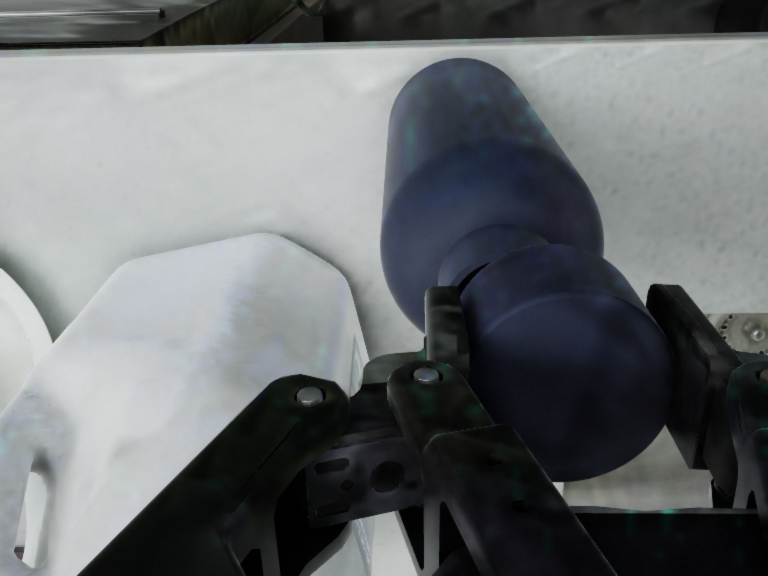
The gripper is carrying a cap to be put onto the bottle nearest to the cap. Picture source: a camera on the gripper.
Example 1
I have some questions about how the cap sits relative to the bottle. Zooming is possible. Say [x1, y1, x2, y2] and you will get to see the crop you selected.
[280, 50, 740, 510]
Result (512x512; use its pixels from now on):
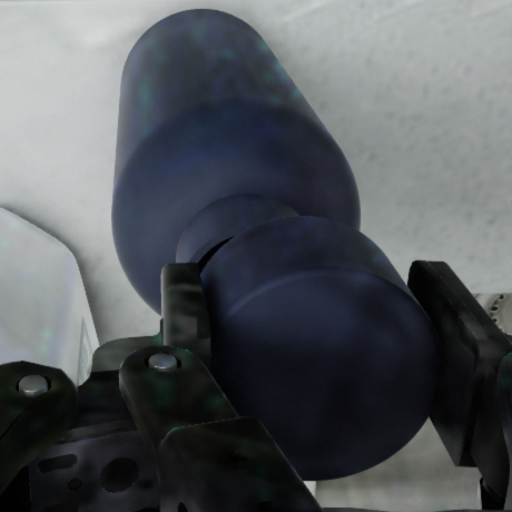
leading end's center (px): (294, 313)
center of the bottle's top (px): (254, 293)
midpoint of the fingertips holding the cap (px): (297, 303)
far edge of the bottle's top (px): (273, 355)
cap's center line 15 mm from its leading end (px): (306, 348)
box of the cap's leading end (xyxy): [189, 214, 401, 404]
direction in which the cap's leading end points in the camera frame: [0.03, -0.38, 0.92]
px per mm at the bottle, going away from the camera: 3.7
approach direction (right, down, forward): [0.02, -0.42, 0.91]
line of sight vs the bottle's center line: 28°
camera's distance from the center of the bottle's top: 21.7 cm
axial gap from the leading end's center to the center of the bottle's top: 35.0 mm
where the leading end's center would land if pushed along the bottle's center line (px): (270, 244)
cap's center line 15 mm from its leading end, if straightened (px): (307, 351)

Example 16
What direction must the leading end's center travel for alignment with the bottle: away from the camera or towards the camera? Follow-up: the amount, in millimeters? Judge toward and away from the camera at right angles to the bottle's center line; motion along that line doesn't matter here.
11.4 mm away

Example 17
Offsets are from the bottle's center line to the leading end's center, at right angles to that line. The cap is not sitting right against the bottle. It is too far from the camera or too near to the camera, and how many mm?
Too near to the camera, by 11.4 mm.

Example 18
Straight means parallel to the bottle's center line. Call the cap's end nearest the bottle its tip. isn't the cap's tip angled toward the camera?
no

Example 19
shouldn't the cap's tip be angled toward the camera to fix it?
yes
